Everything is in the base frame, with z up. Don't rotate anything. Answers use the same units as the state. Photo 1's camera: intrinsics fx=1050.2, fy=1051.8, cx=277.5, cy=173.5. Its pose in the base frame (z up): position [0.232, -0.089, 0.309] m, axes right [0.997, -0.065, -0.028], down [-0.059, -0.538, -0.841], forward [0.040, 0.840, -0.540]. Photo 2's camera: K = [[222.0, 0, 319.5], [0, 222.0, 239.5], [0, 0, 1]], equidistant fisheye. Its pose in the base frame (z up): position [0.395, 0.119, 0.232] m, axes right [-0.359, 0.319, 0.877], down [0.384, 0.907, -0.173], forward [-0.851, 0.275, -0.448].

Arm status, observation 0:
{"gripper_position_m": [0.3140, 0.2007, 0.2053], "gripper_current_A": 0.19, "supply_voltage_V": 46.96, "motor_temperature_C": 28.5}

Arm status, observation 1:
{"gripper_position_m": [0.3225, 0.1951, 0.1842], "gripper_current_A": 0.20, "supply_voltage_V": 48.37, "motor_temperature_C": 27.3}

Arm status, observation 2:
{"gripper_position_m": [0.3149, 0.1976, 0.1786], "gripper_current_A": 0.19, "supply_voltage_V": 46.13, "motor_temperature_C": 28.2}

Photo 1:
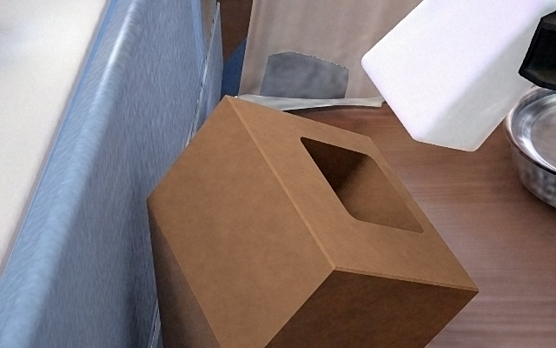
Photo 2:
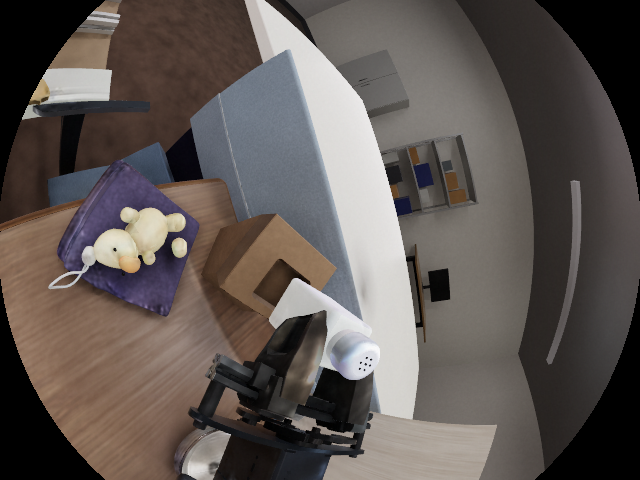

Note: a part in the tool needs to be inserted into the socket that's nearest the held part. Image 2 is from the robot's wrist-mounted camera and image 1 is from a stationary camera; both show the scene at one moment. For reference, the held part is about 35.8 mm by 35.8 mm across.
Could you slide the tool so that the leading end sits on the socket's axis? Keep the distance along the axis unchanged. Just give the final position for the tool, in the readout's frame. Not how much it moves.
[0.3149, 0.1909, 0.1786]
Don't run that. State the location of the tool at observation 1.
[0.3225, 0.1951, 0.1842]
